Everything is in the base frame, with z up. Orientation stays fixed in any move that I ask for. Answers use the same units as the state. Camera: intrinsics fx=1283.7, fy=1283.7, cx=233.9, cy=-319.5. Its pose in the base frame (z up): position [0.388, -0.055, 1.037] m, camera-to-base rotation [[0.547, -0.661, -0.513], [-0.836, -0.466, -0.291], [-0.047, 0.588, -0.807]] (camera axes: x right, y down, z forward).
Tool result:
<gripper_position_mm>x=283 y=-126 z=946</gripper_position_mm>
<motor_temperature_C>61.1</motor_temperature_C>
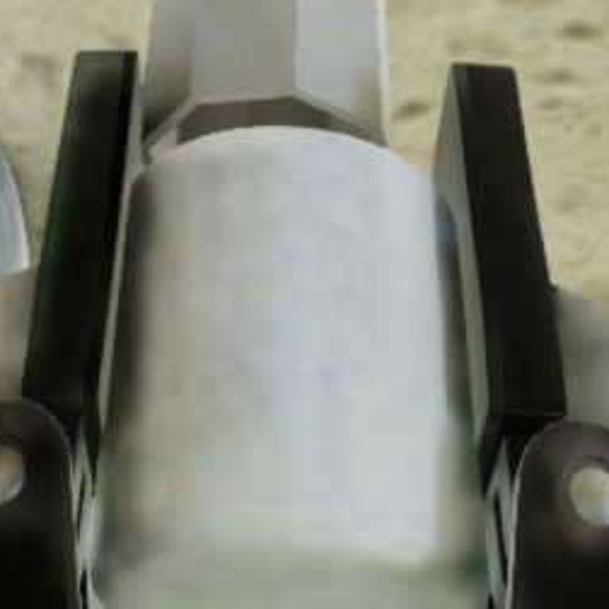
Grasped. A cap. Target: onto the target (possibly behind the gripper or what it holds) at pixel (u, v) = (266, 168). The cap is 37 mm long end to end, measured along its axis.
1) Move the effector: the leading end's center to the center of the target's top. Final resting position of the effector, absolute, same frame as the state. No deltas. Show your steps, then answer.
Now at x=283 y=-126 z=946
Move by x=-4 y=0 z=-8
x: 283 - 4 = 279
y: -126 + 0 = -126
z: 946 - 8 = 938
Answer: x=279 y=-126 z=938
